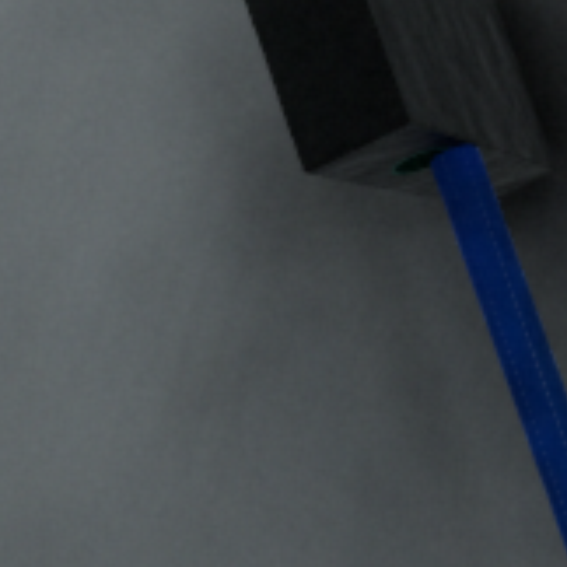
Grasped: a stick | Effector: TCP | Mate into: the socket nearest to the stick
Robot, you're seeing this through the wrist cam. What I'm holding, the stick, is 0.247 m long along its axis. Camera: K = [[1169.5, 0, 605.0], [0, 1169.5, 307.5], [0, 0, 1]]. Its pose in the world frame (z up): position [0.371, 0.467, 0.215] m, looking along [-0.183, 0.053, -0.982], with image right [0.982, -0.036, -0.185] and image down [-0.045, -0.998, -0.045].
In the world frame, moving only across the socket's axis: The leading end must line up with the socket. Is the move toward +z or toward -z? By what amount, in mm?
+z, 1.8 mm
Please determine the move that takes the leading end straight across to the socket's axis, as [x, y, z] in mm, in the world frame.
[-4.4, -1.5, 1.8]
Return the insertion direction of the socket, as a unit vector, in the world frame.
[-0.32, 0.95, 0.00]
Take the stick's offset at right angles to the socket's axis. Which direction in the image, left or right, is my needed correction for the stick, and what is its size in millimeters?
Left, 4.9 mm
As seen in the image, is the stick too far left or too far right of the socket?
Too far right
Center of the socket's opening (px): (422, 161)
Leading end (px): (454, 157)
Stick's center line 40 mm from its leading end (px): (541, 394)
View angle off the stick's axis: 70 deg
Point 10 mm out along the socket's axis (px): (443, 220)
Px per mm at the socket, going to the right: 6.4
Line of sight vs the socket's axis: 74 deg
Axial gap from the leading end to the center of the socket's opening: 0.8 mm
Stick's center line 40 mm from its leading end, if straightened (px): (540, 396)
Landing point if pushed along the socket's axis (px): (452, 152)
